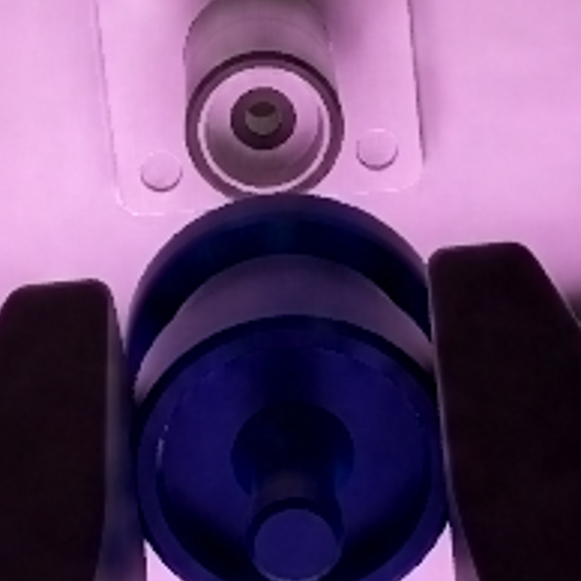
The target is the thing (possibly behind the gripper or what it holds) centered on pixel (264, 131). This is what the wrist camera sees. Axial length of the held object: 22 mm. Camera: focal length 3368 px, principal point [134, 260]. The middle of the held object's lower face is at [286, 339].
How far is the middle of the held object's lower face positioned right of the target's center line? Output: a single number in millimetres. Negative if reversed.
0.2

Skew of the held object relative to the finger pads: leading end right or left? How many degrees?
Left, 1°

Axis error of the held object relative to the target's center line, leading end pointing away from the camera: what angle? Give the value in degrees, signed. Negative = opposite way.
-1

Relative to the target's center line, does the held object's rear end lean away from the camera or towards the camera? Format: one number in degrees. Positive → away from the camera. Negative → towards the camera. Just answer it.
1

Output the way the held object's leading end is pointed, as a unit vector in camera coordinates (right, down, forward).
[0.02, -0.34, 0.94]

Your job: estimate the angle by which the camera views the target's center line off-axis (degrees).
16°

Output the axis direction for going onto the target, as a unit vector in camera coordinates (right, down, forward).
[0.01, -0.32, 0.95]

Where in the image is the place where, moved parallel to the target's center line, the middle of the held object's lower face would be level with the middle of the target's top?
[271, 168]

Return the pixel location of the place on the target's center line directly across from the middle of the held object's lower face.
[278, 296]

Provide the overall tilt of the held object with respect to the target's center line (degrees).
2°
